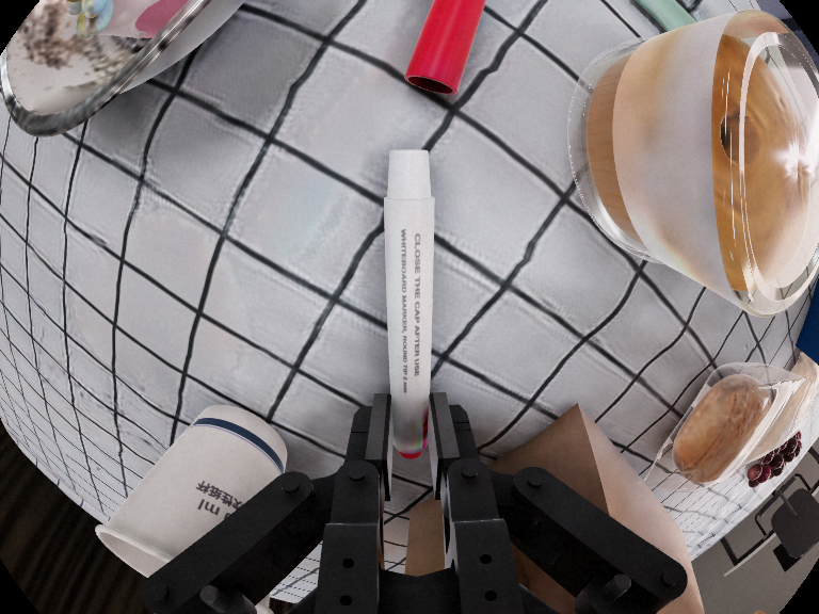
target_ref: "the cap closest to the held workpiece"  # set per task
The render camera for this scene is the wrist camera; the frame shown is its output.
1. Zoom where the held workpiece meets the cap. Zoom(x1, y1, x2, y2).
zoom(250, 0, 570, 320)
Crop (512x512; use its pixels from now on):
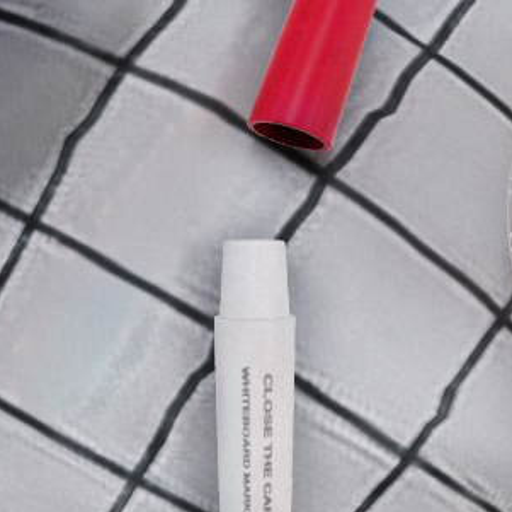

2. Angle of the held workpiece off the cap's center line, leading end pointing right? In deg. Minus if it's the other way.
-17

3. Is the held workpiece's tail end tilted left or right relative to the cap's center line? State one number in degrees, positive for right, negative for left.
17
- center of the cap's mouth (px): [288, 136]
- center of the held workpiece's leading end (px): [254, 240]
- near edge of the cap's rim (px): [291, 127]
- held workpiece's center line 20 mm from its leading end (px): [254, 347]
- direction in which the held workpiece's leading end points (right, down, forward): [0.00, -0.91, -0.41]
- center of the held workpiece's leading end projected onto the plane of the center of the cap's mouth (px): [288, 135]
